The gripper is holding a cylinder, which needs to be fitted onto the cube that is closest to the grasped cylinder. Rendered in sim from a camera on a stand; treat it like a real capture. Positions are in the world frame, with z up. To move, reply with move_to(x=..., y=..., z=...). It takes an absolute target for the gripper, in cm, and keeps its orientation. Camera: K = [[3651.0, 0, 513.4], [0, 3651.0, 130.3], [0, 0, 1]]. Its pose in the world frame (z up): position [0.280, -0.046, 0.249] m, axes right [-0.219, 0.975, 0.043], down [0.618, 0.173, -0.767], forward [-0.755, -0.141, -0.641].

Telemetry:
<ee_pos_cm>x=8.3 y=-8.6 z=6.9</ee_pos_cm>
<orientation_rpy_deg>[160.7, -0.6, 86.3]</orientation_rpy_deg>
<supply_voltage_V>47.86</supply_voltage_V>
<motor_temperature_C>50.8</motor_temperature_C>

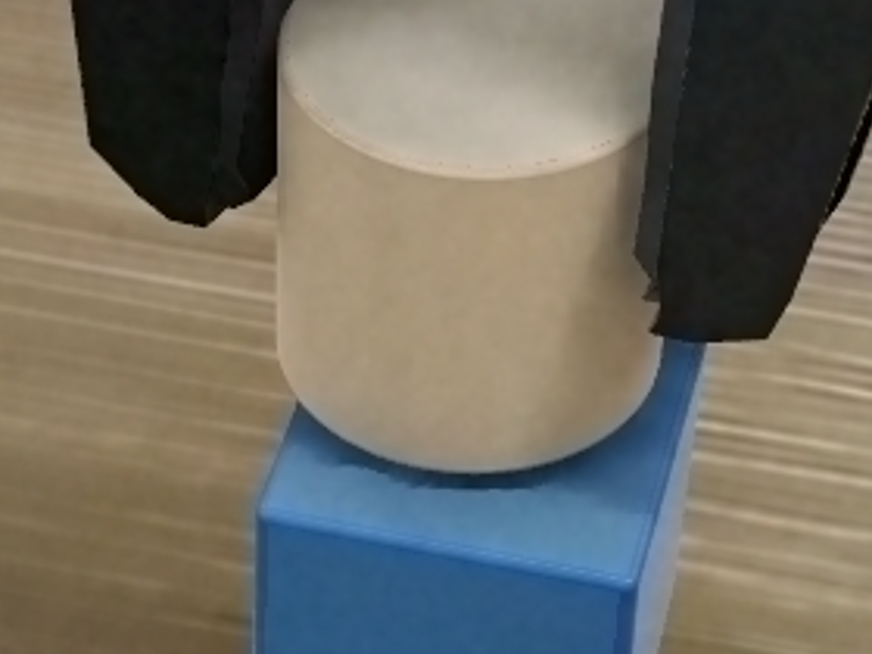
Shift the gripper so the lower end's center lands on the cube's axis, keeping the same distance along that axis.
move_to(x=9.0, y=-8.3, z=6.9)

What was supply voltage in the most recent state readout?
47.86 V

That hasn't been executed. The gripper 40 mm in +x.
move_to(x=12.3, y=-8.6, z=6.9)
